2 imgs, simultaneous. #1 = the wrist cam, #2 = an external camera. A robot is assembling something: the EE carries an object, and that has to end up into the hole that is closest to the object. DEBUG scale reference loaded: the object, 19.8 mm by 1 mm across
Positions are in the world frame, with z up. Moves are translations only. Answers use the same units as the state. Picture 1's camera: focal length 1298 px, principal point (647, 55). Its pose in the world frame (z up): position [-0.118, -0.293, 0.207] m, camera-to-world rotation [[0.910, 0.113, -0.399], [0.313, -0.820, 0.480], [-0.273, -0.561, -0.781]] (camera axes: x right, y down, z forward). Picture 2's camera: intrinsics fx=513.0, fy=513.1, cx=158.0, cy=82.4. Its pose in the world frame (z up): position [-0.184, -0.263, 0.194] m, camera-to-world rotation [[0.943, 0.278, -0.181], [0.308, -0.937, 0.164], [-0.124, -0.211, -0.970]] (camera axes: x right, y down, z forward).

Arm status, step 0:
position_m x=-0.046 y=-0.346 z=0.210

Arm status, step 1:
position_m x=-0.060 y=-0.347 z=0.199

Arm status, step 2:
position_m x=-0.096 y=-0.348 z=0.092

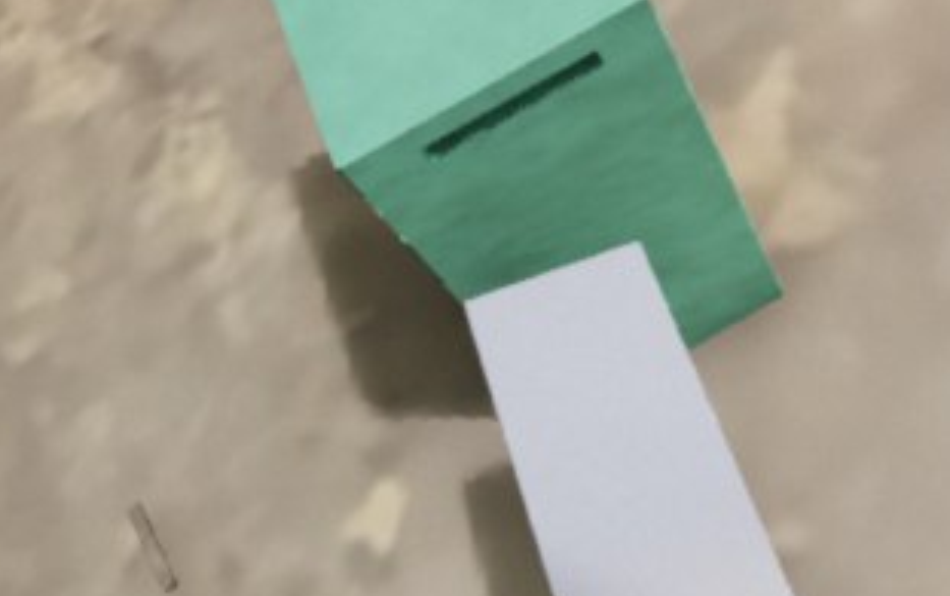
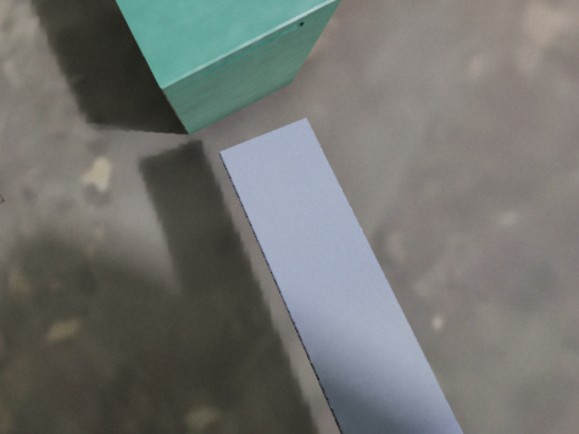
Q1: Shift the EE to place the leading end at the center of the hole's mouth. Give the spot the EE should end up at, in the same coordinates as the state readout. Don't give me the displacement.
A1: x=-0.103 y=-0.334 z=0.102
